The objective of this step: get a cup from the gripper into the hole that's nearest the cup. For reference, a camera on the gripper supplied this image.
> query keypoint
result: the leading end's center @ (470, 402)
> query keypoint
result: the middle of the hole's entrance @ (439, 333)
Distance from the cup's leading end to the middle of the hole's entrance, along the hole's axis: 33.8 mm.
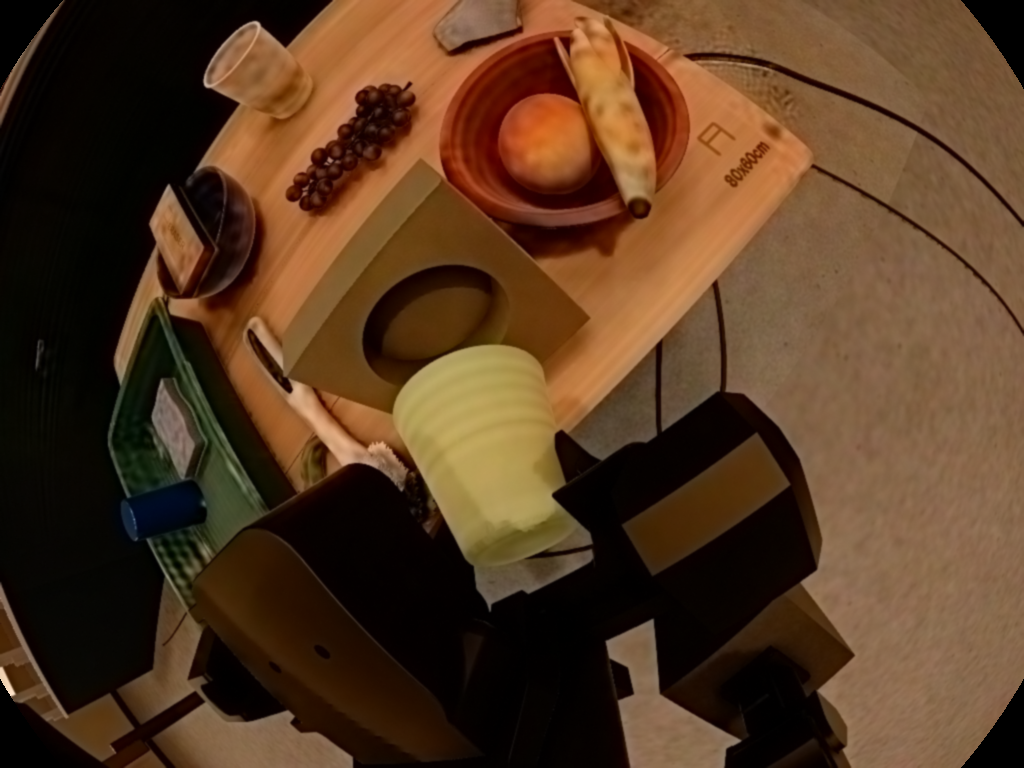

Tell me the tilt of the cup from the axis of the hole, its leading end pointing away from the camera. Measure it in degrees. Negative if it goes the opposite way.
-1
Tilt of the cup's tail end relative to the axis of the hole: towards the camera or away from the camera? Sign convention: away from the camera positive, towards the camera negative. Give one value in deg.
1
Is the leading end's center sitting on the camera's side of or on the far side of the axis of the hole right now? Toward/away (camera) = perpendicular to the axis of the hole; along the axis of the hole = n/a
far side
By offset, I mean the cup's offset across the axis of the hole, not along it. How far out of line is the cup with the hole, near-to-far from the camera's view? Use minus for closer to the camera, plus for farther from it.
+20.6 mm
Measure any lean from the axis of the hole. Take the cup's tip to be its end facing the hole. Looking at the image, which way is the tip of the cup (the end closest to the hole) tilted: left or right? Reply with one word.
right
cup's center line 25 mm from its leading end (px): (486, 442)
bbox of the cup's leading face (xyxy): [392, 343, 543, 447]
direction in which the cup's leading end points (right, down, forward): [-0.35, -0.73, 0.58]
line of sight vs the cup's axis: 54°
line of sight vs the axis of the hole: 43°
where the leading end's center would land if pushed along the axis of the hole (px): (448, 358)
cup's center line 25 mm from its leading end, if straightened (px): (489, 440)
